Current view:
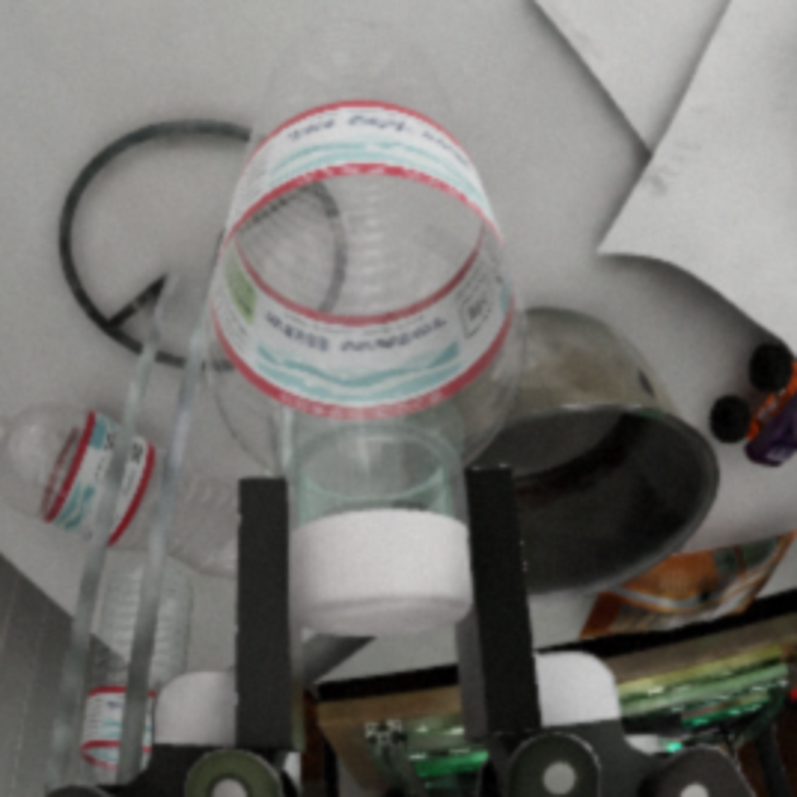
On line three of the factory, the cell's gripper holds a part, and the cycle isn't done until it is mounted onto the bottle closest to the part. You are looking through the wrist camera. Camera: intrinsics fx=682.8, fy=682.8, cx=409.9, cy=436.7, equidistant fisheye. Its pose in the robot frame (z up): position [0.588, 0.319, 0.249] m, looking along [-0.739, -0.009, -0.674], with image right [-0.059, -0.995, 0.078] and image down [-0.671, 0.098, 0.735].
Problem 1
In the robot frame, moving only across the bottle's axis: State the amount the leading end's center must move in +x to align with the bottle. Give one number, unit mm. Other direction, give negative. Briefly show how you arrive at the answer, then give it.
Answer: Move right ≈ -0.2 mm, along [-0.07, -1.00, 0.00]
Move away from the camera ≈ -0.1 mm, along [-1.00, 0.07, 0.00]
x: -0.2 × -0.07 + -0.1 × -1.0 = 0.1 mm
Answer: 0.1

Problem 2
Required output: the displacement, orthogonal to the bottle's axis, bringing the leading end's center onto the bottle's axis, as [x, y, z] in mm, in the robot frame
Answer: [0.1, 0.2, 0.0]

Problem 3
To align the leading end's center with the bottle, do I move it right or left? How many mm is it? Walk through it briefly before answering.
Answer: Leading end at (378, 545), bottle at (373, 488)
Gap along the axis ≈ 10.6 mm
Pushed straight on, it lands at (375, 488)
Its miss has a component of 1.3 px right
Scale that way ≈ 6.38 px/mm
Offset = 1.3 / 6.38 = 0.2 mm
Answer: 0.2 mm left

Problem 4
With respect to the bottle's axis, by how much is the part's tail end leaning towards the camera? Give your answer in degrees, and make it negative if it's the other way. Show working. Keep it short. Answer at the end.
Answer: Leading end at (378, 545)
10 mm back along its center line: (381, 610)
If it were straight, that would be at (382, 604)
The difference has a component of 8.3 px away from the camera
At about 3.34 px/mm, that's 8.3 / 3.34 = 2.5 mm
Its tail end leans asin(2.5 / 10) = 14° that way, so its leading end points towards the camera
Answer: -14

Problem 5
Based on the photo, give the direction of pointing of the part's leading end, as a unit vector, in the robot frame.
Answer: [0.25, -0.02, -0.97]
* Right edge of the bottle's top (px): (463, 483)
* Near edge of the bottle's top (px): (370, 425)
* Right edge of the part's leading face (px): (471, 539)
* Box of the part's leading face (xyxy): [284, 509, 471, 572]
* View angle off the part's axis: 71°
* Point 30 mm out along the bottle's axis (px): (384, 665)
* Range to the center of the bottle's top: 10.7 cm
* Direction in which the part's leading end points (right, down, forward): [-0.07, -0.88, 0.47]
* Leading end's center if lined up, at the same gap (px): (376, 544)
